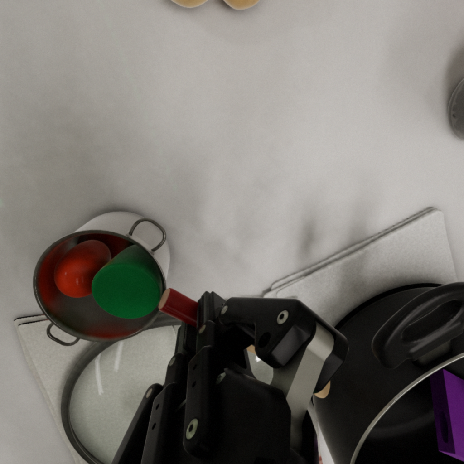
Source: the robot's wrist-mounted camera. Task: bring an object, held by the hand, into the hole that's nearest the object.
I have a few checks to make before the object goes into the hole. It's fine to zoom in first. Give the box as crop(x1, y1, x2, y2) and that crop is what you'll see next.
crop(254, 254, 464, 464)
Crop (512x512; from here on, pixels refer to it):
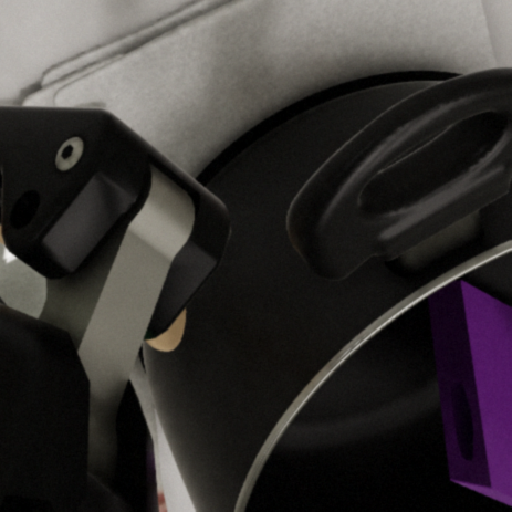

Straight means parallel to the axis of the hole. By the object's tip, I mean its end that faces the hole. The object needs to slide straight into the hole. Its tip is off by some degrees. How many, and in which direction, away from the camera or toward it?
13 degrees, away from the camera.

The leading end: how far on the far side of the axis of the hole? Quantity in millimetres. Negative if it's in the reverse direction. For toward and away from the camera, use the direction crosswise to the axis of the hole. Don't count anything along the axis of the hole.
-1.5
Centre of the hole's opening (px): (462, 418)
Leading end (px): (182, 315)
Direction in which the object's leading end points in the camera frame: [0.71, 0.53, 0.45]
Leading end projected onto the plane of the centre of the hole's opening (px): (463, 442)
